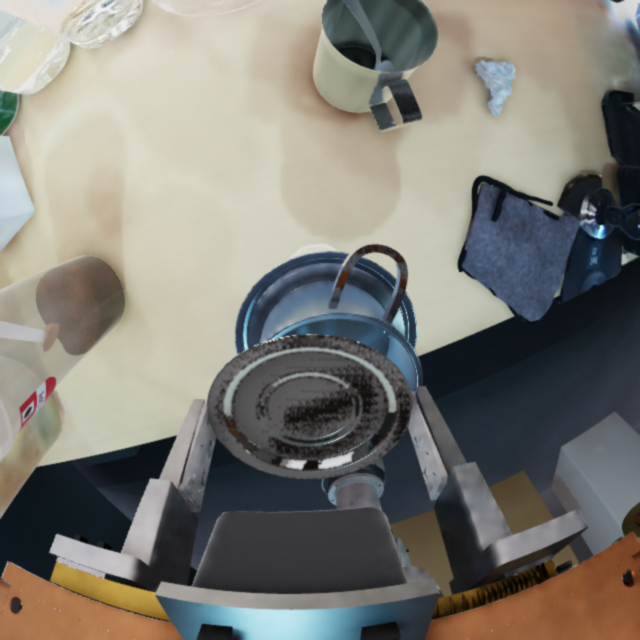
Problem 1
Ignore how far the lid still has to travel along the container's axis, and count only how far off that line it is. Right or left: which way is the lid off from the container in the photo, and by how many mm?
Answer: Left, 10.2 mm
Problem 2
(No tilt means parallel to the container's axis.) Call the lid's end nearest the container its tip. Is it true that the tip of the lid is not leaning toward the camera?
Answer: No
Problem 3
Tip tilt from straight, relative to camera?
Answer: 6° toward the camera.
